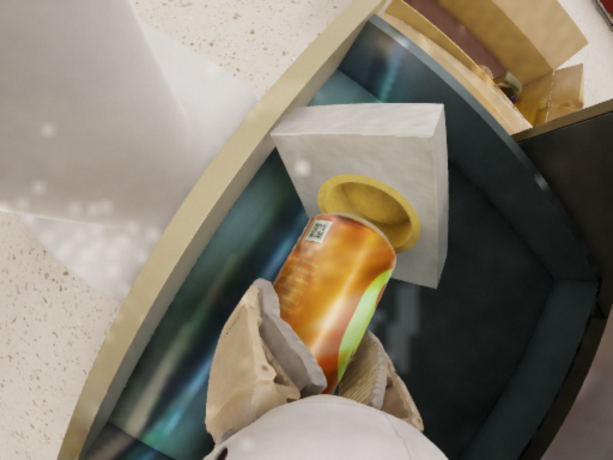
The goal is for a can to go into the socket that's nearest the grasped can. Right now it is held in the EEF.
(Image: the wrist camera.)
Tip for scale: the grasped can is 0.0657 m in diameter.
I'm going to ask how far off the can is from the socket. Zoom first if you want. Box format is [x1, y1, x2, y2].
[210, 130, 470, 390]
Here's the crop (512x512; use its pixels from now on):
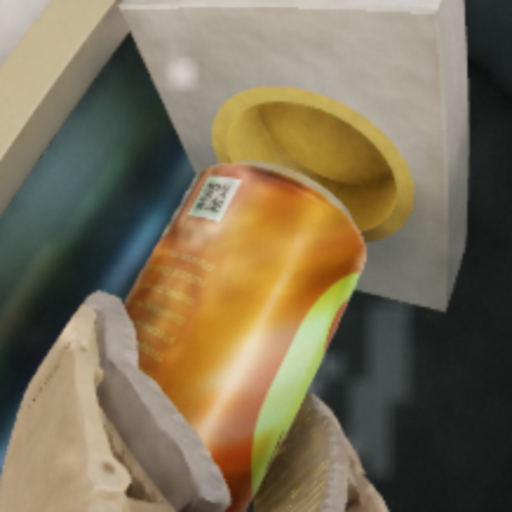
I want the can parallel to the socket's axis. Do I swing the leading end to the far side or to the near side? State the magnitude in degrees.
Far side, 11°
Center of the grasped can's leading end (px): x=289, y=200
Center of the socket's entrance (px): x=308, y=173
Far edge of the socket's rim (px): x=285, y=216
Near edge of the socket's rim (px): x=338, y=117
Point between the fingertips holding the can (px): x=199, y=360
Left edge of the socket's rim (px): x=228, y=130
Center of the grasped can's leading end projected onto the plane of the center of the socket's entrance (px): x=304, y=171
